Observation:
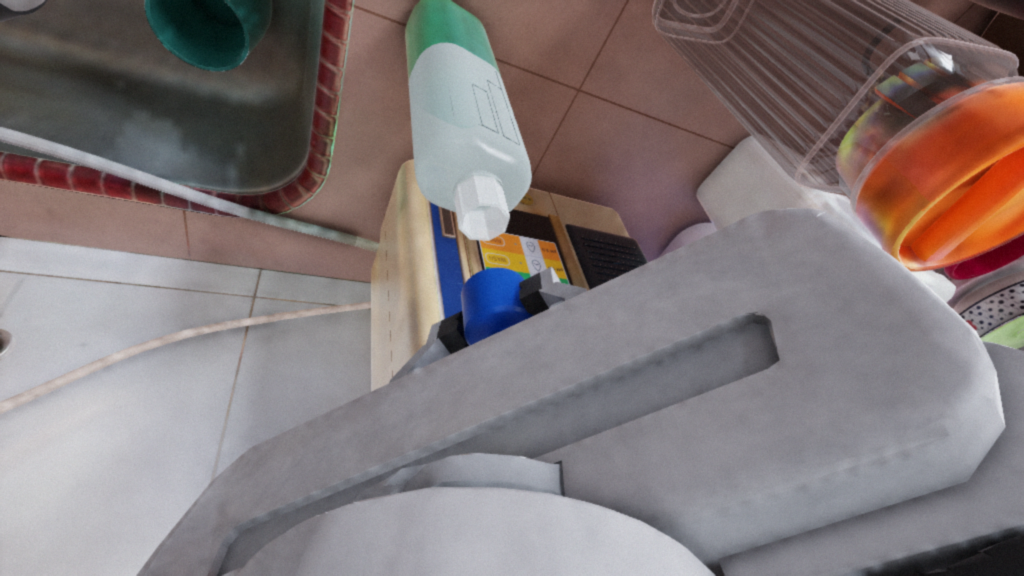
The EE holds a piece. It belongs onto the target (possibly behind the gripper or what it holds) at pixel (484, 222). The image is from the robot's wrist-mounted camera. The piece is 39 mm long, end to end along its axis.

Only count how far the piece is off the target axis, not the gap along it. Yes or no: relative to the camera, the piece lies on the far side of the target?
Yes
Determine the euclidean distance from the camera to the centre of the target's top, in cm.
20.3 cm
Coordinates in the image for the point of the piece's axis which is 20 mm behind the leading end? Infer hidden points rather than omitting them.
(500, 326)
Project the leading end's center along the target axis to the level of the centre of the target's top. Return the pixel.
(484, 243)
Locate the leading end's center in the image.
(494, 292)
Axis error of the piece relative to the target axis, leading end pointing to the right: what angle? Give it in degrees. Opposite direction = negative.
1
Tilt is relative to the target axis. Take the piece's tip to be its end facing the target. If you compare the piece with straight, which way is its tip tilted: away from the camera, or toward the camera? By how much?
Away from the camera, 10 degrees
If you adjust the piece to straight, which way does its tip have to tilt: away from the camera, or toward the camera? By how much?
Toward the camera, 10 degrees
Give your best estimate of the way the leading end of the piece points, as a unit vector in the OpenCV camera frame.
[-0.14, -0.66, 0.74]
